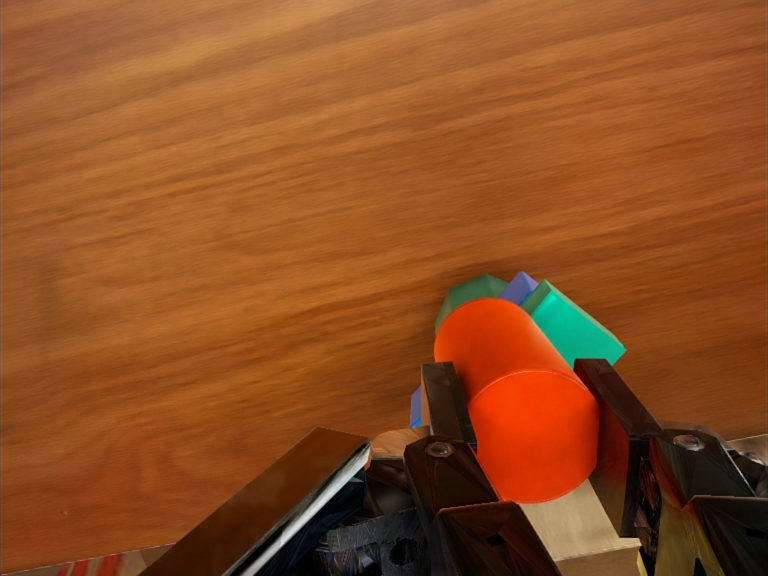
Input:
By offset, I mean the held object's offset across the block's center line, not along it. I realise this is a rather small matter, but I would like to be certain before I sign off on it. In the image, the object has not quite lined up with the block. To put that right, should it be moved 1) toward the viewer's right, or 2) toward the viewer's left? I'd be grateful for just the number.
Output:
1

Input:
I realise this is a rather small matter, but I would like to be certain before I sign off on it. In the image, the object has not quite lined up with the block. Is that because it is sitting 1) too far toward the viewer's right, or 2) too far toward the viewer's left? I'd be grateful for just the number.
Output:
2

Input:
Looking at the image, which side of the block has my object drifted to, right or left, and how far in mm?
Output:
Left, 4.8 mm

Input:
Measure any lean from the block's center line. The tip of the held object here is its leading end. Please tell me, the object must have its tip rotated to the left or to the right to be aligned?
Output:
To the right.

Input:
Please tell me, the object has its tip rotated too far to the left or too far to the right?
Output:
Too far to the left.

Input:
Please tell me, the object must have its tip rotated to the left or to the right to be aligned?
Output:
To the right.

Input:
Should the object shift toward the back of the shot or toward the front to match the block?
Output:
Toward the back

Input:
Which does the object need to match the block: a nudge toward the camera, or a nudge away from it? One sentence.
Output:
It needs a nudge away from the camera.

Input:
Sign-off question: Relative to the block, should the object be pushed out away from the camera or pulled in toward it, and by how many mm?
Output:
Out away from the camera, 19.5 mm
